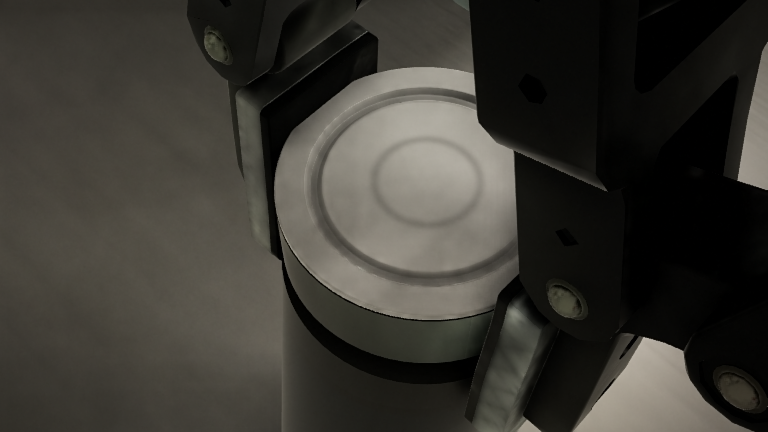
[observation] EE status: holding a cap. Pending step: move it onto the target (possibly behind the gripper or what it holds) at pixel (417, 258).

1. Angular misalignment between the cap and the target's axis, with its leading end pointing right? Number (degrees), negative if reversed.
5

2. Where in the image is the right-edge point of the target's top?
[550, 291]

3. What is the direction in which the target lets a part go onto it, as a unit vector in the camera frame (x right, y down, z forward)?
[-0.09, 0.55, 0.83]

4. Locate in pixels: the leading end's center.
[423, 233]

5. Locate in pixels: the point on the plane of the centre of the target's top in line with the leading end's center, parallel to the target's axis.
[417, 257]

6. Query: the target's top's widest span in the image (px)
268 px

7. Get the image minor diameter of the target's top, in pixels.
227 px

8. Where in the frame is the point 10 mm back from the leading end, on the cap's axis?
[426, 192]

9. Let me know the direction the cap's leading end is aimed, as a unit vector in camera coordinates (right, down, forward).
[0.00, 0.55, 0.83]

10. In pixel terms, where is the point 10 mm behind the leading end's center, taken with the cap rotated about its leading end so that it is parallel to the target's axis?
[433, 193]

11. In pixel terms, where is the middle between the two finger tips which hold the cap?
[409, 308]

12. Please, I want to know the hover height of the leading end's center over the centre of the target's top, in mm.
7 mm

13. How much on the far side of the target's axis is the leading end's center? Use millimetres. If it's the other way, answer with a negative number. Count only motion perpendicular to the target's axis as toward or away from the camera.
0
